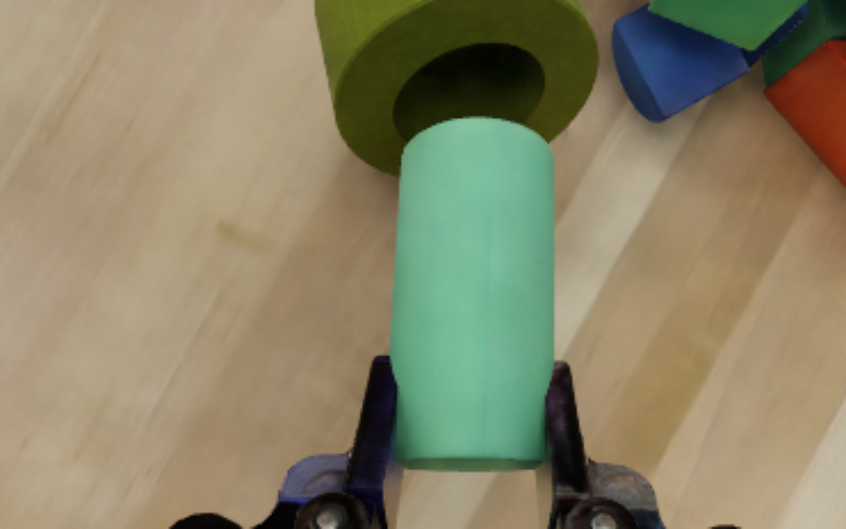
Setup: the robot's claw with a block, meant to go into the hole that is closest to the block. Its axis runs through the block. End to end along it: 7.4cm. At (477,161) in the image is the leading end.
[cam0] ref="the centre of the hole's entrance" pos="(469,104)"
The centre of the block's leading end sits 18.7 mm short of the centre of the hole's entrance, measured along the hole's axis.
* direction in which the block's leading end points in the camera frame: [0.02, -0.97, 0.24]
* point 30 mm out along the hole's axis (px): (496,205)
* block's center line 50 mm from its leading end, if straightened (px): (527,352)
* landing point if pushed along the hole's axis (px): (460,98)
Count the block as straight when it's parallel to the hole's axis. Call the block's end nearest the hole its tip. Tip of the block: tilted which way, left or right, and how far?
14° to the right
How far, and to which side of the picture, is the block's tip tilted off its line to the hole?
14° to the right
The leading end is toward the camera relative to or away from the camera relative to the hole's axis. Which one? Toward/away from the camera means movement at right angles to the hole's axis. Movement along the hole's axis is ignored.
toward
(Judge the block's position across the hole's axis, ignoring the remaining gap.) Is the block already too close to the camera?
Yes
